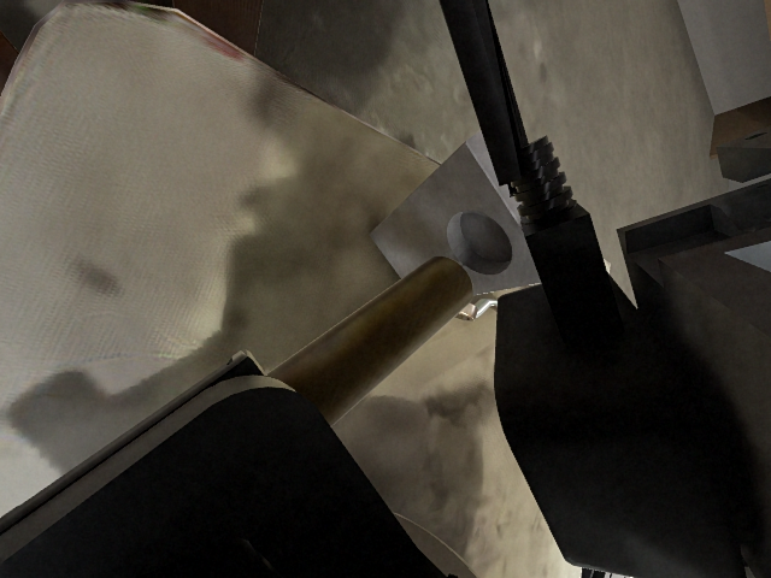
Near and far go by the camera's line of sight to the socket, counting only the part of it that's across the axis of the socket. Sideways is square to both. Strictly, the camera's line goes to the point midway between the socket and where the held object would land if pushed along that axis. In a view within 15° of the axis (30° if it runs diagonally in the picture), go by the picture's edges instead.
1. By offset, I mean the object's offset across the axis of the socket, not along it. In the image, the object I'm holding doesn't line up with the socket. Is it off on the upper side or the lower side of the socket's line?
lower
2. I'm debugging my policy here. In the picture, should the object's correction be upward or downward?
Upward
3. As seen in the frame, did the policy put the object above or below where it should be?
Below
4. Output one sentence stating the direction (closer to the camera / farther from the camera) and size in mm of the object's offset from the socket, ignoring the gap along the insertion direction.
The object is 17.8 mm farther from the camera.
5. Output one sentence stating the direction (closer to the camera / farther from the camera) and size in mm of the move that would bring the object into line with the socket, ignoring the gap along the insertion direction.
Move it 17.8 mm closer to the camera.
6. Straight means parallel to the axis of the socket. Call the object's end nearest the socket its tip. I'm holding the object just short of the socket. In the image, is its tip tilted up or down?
Down
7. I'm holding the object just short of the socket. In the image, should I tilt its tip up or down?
Up
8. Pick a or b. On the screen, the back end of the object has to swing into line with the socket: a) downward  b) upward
a
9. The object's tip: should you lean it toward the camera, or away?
toward
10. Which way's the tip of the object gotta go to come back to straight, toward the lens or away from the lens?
Toward
